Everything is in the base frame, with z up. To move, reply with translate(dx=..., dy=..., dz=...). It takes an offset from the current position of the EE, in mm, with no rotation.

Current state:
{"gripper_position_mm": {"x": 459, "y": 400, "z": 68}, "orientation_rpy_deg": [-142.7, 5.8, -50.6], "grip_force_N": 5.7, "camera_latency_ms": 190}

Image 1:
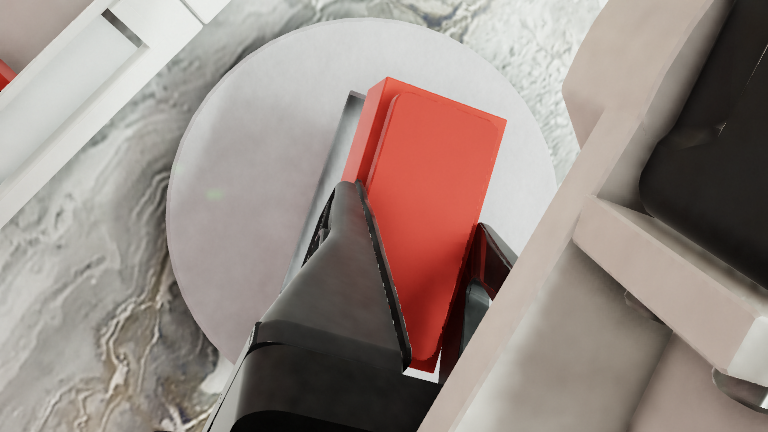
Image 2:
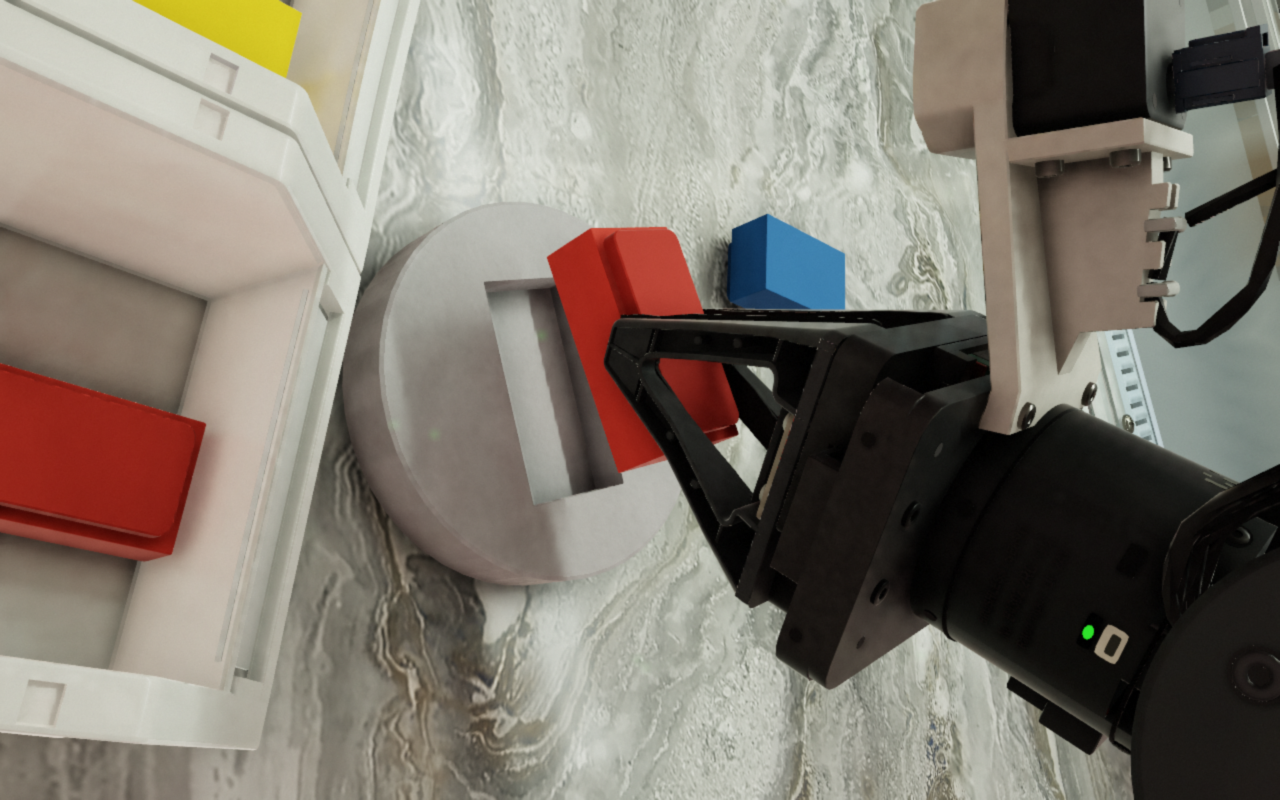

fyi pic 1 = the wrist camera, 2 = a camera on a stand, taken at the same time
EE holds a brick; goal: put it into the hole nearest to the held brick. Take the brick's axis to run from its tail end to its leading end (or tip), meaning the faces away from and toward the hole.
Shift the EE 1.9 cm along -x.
translate(dx=-19, dy=0, dz=0)
